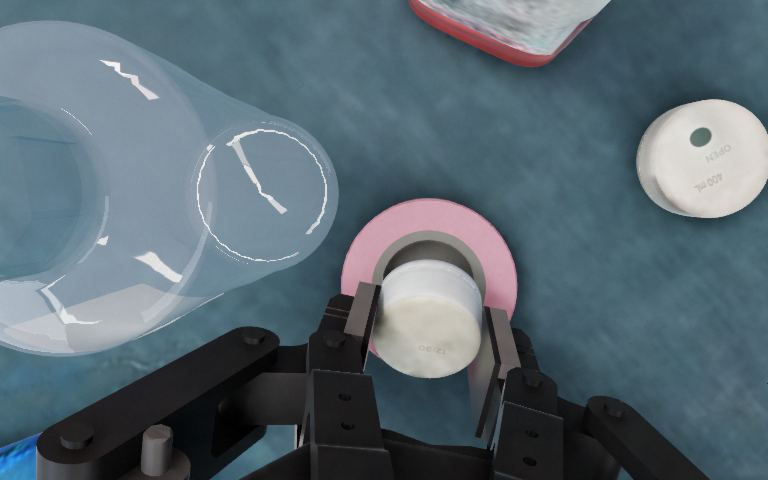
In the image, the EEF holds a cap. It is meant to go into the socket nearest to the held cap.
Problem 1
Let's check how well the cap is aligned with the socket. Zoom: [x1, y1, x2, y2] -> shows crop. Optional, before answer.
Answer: [330, 180, 500, 350]
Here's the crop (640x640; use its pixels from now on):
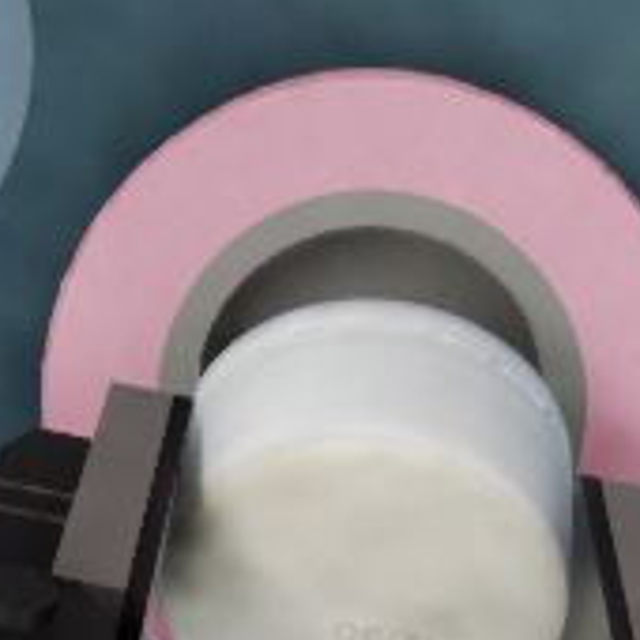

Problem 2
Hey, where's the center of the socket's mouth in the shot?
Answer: (371, 403)

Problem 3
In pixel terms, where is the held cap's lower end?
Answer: (374, 455)

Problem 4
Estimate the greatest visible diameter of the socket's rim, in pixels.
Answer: 357 px

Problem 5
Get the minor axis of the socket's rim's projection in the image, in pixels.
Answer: 351 px

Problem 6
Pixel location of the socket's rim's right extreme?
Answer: (550, 405)

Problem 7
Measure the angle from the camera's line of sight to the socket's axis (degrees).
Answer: 8.6 deg

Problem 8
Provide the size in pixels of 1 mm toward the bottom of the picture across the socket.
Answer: 10.6

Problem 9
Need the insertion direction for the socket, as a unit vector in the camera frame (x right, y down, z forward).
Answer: [0.05, -0.08, 1.00]

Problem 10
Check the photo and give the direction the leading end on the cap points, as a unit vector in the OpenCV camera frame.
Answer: [0.11, -0.55, 0.83]

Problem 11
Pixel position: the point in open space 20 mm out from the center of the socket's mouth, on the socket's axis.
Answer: (374, 438)

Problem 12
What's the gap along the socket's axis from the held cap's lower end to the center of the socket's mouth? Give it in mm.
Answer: Unclear from nearly end-on: about 24 to 49 mm. A look from the side would settle it.

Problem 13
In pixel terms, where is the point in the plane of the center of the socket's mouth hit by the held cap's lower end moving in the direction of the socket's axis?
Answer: (369, 398)

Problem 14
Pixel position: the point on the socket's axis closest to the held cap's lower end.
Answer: (375, 461)

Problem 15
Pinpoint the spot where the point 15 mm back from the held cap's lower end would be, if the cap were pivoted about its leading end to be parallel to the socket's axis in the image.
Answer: (377, 489)

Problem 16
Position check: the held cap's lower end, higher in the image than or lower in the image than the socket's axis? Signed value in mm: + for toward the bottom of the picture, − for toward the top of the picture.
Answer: -0.5

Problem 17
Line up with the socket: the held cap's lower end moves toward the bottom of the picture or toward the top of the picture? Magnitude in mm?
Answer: down, 0.5 mm

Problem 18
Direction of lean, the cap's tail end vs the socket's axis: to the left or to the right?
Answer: left

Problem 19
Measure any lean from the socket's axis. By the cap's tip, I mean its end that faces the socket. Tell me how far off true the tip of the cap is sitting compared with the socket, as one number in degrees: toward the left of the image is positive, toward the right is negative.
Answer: -3.5°

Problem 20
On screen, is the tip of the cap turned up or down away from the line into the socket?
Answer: up

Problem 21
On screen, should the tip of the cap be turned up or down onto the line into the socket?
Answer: down
